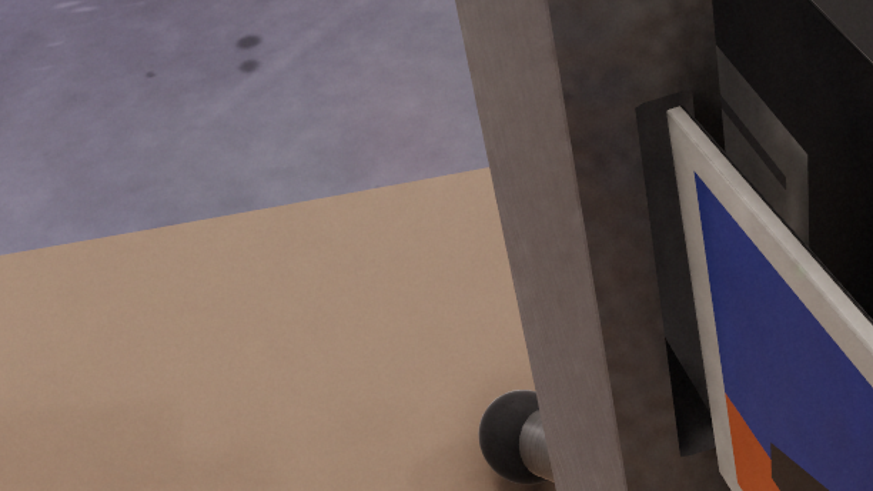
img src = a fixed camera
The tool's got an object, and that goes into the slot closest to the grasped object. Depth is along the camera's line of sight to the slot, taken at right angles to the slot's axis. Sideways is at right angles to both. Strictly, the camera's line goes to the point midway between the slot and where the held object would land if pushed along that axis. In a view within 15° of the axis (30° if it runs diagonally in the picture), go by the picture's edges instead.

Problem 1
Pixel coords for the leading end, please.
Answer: (702, 301)
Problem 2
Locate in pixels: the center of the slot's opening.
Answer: (685, 290)
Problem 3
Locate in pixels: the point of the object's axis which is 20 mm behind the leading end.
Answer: (787, 419)
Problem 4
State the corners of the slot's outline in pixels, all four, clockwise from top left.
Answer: (634, 105), (691, 88), (727, 444), (680, 458)
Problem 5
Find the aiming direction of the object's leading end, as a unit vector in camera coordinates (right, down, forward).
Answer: [-0.11, -0.45, 0.89]
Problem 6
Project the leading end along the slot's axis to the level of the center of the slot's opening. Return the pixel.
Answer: (688, 279)
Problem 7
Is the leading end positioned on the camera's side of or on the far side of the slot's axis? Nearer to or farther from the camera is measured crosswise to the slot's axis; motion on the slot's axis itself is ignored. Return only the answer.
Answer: Camera's side
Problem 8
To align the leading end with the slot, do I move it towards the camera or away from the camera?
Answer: Away
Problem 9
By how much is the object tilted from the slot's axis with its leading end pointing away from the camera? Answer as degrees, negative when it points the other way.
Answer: +5
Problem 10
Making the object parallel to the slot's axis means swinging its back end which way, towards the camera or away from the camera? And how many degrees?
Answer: Away, 5°
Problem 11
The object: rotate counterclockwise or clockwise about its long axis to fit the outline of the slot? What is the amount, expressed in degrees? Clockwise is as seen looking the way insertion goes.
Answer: 0°
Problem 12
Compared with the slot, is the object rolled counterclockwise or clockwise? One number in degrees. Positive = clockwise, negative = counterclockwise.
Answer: 0
